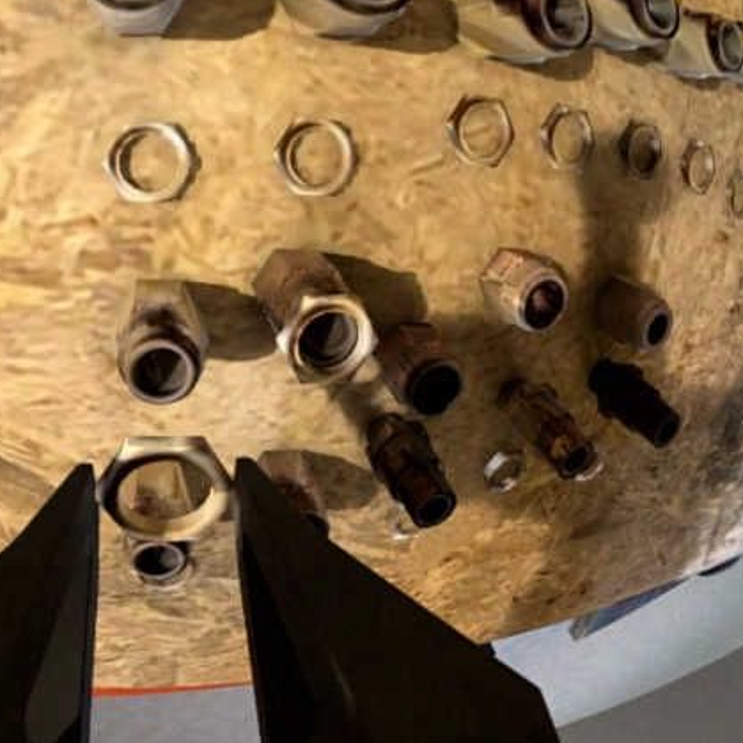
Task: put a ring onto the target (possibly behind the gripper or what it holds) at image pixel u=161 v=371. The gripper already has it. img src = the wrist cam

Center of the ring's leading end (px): (165,486)
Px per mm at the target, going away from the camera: 3.2
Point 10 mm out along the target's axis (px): (162,389)
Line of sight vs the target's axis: 27°
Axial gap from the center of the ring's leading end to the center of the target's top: 47.8 mm
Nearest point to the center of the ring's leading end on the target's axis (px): (168,479)
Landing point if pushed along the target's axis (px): (159,377)
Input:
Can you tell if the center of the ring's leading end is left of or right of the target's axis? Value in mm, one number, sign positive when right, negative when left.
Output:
-0.6
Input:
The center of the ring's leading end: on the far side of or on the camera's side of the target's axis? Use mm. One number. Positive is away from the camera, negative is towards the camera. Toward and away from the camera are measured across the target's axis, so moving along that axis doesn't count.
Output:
1.8
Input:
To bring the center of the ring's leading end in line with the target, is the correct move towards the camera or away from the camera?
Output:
Towards
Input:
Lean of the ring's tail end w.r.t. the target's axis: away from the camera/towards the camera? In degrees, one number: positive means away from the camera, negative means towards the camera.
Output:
2
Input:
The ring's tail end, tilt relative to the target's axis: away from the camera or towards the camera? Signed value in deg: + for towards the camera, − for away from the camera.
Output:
-2
